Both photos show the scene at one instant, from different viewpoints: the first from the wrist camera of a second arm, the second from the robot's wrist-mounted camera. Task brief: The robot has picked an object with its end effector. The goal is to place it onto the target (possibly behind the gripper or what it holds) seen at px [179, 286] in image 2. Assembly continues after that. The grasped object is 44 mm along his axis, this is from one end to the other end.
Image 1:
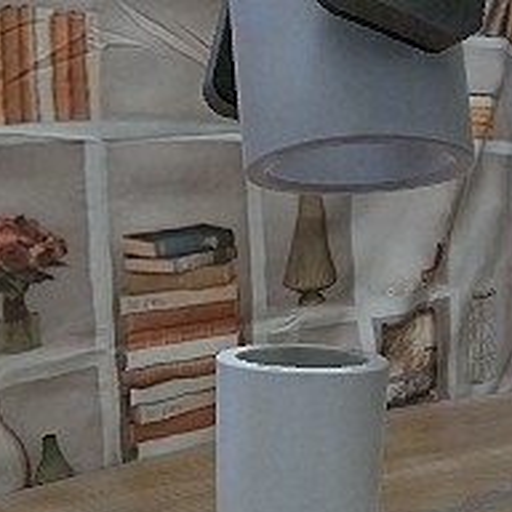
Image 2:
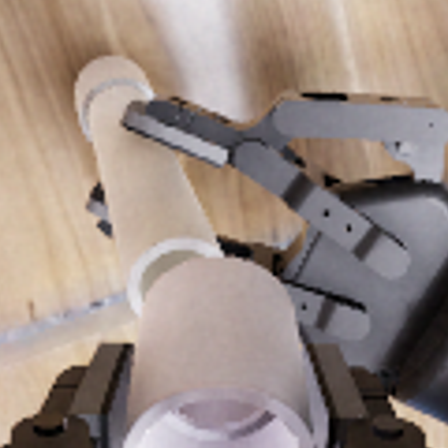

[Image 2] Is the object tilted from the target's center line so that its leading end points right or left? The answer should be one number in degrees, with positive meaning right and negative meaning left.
11.2

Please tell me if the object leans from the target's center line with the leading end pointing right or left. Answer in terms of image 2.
Right

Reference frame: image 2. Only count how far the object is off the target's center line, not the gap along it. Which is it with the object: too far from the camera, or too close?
Too close to the camera, 6 mm.
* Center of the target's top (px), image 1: (302, 355)
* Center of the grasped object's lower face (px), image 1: (360, 170)
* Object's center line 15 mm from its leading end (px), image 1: (351, 81)
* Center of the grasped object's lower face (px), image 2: (217, 323)
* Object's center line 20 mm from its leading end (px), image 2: (218, 379)
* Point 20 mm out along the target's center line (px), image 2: (194, 328)
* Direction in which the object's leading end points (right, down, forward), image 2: [0.04, -0.61, 0.79]
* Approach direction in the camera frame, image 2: [-0.16, -0.59, 0.79]
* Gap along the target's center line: 29 mm
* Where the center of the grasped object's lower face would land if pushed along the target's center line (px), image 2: (193, 260)
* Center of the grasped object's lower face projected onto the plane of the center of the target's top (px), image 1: (353, 357)

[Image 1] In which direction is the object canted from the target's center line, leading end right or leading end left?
Right

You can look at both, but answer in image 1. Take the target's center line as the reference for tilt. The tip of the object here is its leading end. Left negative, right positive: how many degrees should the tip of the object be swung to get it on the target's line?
-6.0°

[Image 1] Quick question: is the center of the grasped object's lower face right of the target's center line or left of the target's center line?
Right

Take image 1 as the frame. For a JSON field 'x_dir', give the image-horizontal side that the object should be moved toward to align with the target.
left
